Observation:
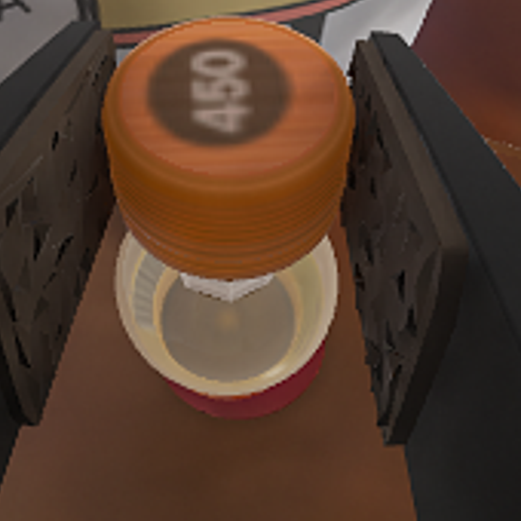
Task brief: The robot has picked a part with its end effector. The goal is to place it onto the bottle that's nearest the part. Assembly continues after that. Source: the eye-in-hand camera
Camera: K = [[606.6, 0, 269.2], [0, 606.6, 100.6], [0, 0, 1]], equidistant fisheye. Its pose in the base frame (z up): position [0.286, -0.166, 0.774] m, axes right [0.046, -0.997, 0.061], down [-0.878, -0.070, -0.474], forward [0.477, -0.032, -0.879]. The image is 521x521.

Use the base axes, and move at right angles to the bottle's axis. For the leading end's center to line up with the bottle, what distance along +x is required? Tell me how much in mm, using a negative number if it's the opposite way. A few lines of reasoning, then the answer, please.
Move right ≈ -0.8 mm, along [0.09, -1.00, 0.00]
Move to the far side ≈ 5.0 mm, along [1.00, 0.09, 0.00]
x: -0.8 × 0.09 + 5.0 × 1.0 = 4.9 mm
So: 4.9
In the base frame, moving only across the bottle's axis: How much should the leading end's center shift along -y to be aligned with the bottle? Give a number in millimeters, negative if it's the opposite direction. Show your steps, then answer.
Move right ≈ -0.8 mm, along [0.09, -1.00, 0.00]
Move to the far side ≈ 5.0 mm, along [1.00, 0.09, 0.00]
y: -0.8 × -1.0 + 5.0 × 0.09 = 1.2 mm
So: -1.2
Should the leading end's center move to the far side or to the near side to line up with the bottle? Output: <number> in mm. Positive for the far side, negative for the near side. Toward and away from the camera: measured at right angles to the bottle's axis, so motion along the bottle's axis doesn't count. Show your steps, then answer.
Leading end at [229, 182], bottle at [224, 226]
Gap along the axis ≈ 38.9 mm
Pushed straight on, it lands at [229, 249]
Its miss has a component of 23.7 px to the near side
Scale that way ≈ 4.71 px/mm
Offset = 23.7 / 4.71 = 5.0 mm
So: 5.0
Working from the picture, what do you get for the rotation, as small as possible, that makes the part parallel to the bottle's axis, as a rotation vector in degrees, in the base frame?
[2, -16, 0]
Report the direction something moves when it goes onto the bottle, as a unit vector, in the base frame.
[0.00, 0.00, -1.00]
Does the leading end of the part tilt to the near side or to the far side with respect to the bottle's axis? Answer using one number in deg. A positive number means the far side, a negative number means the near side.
-16
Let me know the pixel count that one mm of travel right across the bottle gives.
4.9
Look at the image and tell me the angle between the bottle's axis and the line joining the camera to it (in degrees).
16
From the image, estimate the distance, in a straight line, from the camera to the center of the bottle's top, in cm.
12.5 cm
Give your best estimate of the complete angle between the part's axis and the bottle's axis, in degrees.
16
